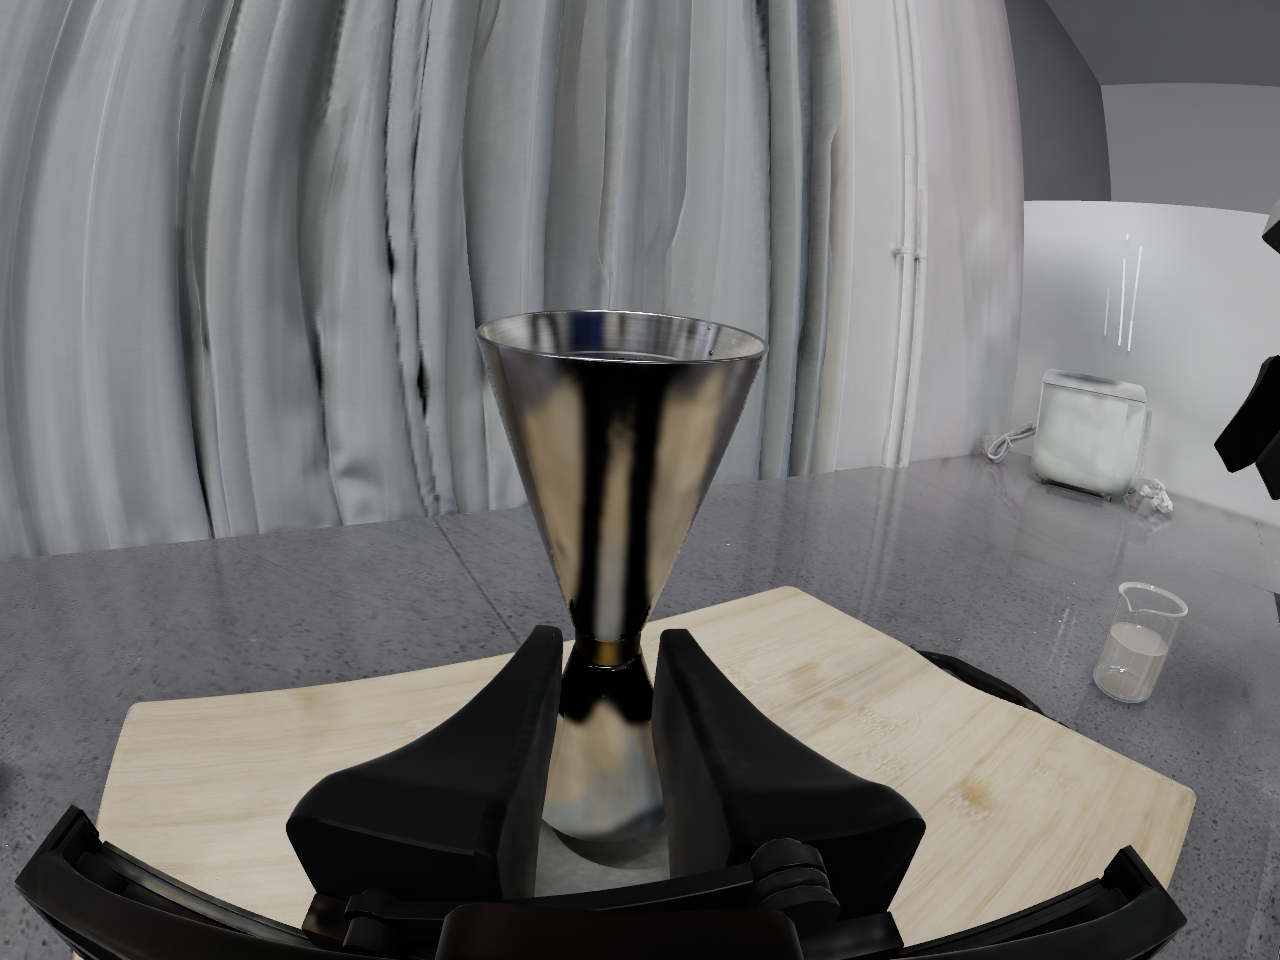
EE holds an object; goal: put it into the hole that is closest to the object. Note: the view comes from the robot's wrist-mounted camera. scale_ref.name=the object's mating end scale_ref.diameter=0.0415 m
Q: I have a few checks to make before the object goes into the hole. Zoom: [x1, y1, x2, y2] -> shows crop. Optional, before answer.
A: [150, 180, 930, 960]
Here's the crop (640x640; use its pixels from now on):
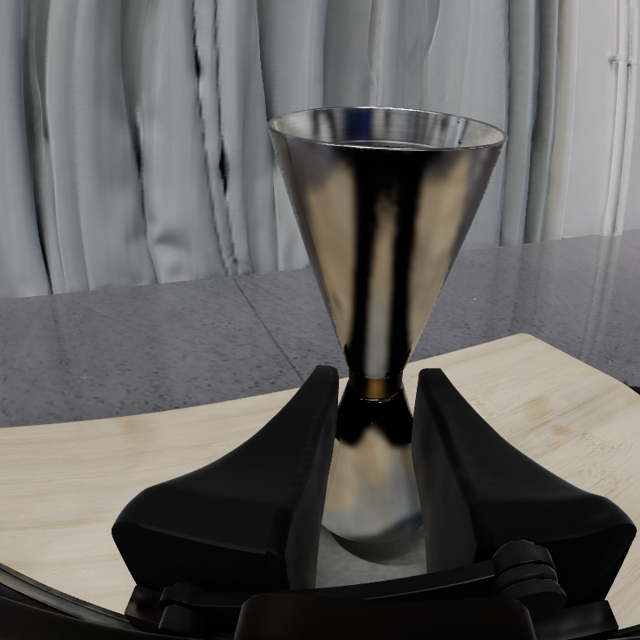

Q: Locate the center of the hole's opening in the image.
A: (394, 513)

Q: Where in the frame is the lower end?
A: (371, 489)

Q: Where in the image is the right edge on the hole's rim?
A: (462, 514)

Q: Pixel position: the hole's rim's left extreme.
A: (326, 509)

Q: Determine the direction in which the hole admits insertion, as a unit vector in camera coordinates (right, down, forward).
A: [-0.05, 0.97, 0.25]

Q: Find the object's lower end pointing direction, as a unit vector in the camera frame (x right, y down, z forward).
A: [-0.06, 0.91, 0.41]

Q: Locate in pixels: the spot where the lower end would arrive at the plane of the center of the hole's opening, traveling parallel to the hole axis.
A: (371, 498)

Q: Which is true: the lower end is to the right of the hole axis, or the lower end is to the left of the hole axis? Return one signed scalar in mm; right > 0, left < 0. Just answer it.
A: -7.6

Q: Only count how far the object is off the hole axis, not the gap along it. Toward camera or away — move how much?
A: 6.7 mm toward the camera.

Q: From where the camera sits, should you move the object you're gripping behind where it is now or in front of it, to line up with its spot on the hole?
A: In front

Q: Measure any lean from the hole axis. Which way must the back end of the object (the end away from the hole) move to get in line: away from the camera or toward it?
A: Away from the camera

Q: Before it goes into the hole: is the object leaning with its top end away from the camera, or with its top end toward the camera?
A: toward

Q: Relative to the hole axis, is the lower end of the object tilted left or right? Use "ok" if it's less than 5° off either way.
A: ok
